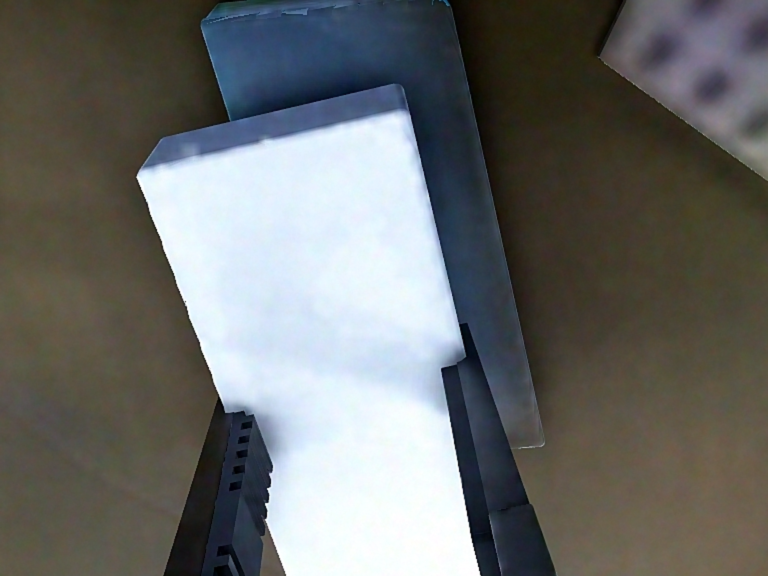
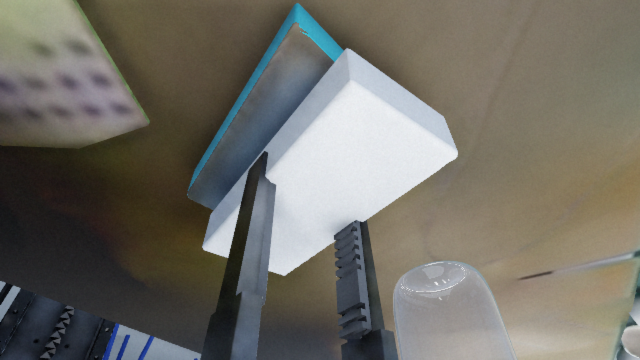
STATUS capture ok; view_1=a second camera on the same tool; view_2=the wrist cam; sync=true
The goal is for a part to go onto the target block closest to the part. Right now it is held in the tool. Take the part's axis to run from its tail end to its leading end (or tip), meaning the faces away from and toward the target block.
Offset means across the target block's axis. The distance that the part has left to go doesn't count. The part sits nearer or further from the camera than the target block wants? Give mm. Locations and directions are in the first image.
Further, 15 mm.

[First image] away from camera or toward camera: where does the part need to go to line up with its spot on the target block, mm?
toward camera, 15 mm

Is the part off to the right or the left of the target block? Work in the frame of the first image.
It's off to the left.
